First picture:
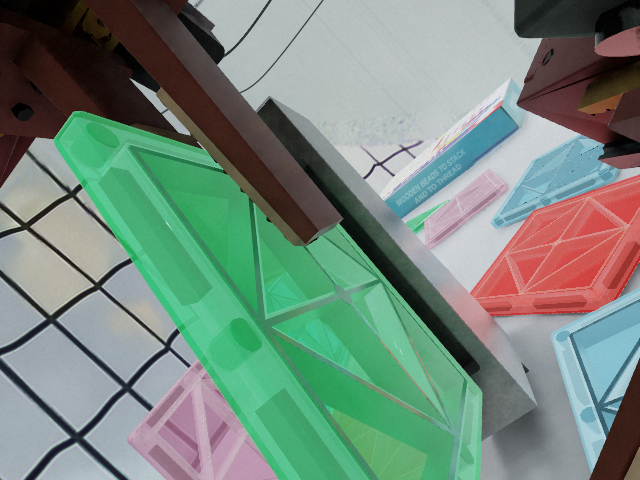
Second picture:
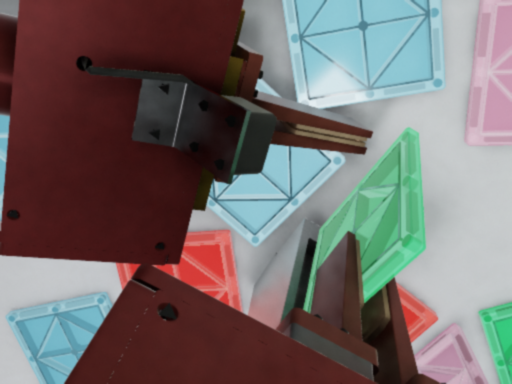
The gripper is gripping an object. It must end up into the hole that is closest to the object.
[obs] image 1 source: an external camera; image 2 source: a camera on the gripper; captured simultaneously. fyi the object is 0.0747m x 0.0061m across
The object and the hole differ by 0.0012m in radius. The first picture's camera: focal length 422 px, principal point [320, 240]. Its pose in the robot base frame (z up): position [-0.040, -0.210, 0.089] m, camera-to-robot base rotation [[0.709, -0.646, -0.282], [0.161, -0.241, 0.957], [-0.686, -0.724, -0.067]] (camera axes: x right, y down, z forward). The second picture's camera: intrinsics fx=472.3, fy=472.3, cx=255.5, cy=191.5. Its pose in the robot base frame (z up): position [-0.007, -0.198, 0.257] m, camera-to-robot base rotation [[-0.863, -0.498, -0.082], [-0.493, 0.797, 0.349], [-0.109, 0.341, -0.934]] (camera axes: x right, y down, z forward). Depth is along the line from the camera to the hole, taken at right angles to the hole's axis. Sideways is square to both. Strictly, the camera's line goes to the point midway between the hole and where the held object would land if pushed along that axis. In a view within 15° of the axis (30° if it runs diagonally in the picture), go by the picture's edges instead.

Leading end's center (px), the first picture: [378, 285]
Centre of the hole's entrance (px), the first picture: [374, 265]
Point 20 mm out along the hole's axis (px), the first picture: [357, 275]
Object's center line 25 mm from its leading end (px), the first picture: [351, 296]
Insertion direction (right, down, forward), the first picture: [0.32, -0.06, 0.94]
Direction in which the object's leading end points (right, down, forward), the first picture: [0.37, 0.00, 0.93]
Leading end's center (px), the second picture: [314, 283]
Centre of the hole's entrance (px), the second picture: [305, 292]
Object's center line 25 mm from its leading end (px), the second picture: [343, 253]
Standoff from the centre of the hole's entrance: 3.0 mm
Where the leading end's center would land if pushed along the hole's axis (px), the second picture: [310, 287]
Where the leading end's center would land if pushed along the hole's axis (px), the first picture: [380, 283]
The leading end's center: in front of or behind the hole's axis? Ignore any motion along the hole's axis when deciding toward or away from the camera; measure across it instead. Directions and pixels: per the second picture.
Behind
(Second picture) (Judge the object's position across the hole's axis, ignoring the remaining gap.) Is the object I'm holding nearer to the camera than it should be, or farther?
It's farther than it should be.
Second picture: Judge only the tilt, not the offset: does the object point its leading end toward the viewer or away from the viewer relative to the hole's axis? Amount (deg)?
4 degrees away
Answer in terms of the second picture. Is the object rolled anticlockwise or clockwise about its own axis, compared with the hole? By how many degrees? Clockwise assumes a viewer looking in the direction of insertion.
1 degree anticlockwise
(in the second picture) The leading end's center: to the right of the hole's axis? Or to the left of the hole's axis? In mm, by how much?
0.3 mm right
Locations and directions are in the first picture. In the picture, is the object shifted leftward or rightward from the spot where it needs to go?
It's shifted rightward.
